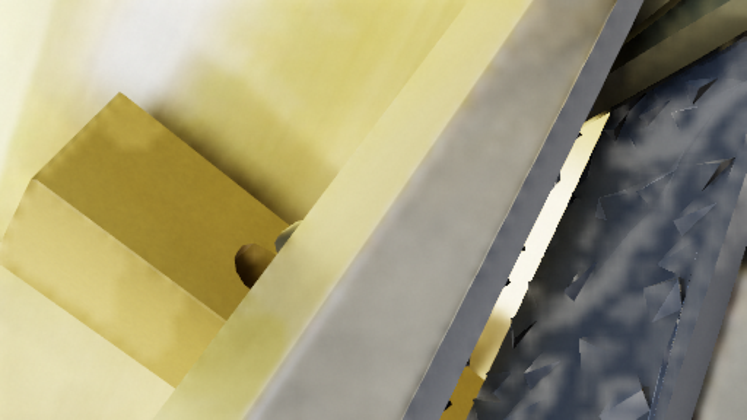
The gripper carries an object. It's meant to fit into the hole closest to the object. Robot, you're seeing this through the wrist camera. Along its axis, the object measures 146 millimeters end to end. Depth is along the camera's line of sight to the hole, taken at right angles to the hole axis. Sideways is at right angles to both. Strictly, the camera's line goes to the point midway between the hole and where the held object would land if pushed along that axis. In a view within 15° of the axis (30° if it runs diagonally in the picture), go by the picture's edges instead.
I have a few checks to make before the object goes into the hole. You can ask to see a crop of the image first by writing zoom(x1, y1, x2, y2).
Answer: zoom(180, 180, 390, 390)
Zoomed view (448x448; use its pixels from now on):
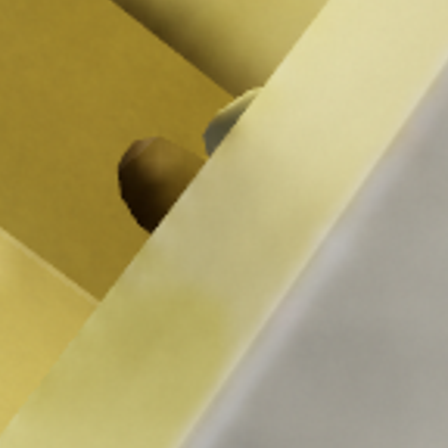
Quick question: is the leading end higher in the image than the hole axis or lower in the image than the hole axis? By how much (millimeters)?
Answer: 2.0 mm lower
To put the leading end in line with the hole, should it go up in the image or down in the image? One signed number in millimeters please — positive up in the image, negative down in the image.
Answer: 2.0
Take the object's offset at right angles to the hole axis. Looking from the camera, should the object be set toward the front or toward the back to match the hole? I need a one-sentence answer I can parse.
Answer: It should be set toward the back.
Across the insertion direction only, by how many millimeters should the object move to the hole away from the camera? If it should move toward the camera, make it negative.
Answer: +2.7 mm
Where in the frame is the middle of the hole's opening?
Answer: (192, 207)
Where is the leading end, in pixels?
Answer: (268, 181)
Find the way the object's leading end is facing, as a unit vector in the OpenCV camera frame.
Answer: [-0.52, 0.39, 0.76]
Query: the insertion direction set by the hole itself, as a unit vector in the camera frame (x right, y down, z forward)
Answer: [-0.53, 0.40, 0.75]
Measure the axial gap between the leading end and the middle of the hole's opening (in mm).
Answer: 14.9
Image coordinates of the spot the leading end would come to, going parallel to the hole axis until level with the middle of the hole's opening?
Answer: (185, 242)
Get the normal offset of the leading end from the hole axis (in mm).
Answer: 3.3
